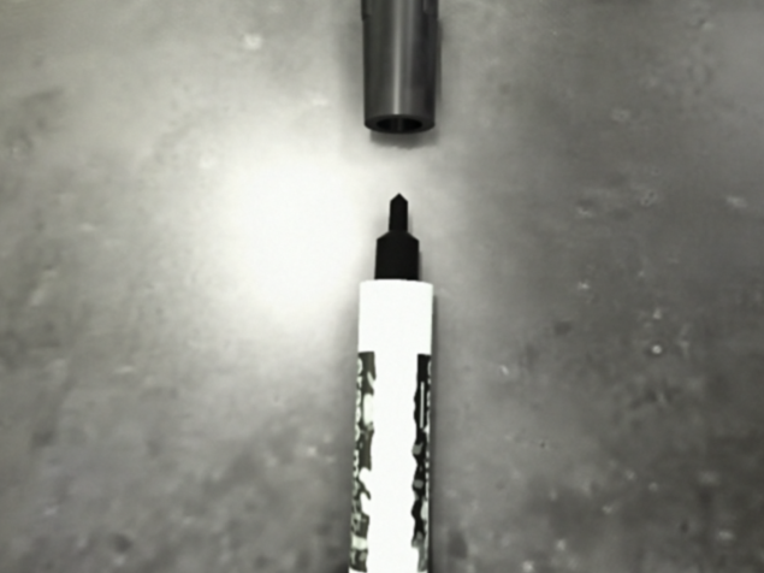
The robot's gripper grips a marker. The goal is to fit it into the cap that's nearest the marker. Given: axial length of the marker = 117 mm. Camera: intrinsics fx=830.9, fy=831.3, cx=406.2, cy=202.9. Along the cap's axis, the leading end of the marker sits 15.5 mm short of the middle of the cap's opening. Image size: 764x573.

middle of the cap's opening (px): [399, 124]
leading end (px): [399, 192]
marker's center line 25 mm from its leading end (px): [395, 303]
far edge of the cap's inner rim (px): [399, 130]
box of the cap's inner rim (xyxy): [376, 117, 422, 130]
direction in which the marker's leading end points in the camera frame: [0.03, -0.97, 0.24]
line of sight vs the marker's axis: 76 degrees
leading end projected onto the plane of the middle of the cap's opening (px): [399, 126]
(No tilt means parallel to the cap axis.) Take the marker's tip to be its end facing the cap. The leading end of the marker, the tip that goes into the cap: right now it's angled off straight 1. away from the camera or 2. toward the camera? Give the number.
1
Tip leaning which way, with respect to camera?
Away from the camera.
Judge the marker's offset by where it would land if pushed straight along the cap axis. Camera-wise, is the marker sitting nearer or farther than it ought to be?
farther
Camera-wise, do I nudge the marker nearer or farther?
nearer
